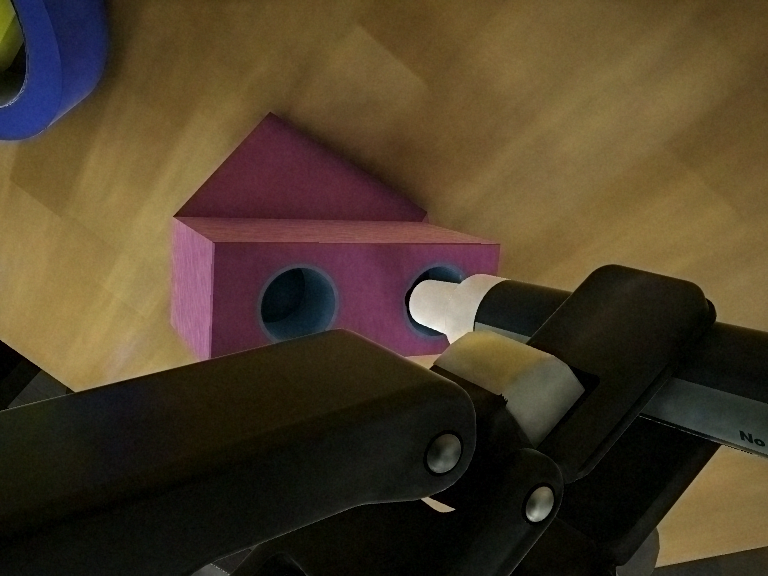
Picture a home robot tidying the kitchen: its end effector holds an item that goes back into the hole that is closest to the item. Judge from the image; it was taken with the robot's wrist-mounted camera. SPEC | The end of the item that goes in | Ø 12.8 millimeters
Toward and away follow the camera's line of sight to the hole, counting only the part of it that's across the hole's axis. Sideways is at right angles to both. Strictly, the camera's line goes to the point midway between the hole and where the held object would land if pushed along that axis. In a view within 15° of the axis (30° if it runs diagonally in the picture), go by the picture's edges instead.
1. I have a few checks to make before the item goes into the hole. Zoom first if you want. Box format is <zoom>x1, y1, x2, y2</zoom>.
<zoom>230, 130, 580, 480</zoom>
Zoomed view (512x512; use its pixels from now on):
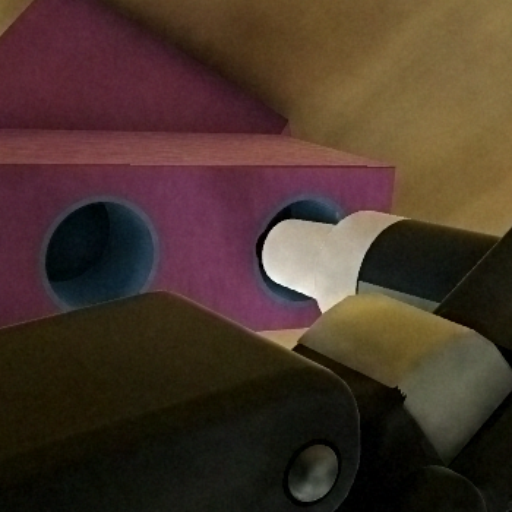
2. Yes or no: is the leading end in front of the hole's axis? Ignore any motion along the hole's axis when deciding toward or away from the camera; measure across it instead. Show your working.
Leading end at (263, 245), hole at (304, 250)
Gap along the axis ≈ 6.5 mm
Pushed straight in, it lands at (245, 236)
Its miss has a component of 59.8 px toward the viewer
Scale that way ≈ 4.98 px/mm
Offset = 59.8 / 4.98 = 12.0 mm
=> Yes
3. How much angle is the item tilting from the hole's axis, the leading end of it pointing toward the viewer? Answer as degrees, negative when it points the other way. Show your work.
If it were straight, the item would be seen about 32° from end-on
It's seen about 40° from end-on
Its tail end leans 40 - 32 = 8° away from the viewer, so its leading end points toward the viewer
=> 8
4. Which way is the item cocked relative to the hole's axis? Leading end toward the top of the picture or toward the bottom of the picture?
Down
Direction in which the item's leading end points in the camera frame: [-0.60, -0.16, 0.79]
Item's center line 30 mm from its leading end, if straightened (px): (367, 293)
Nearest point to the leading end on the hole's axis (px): (324, 259)
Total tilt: 10°
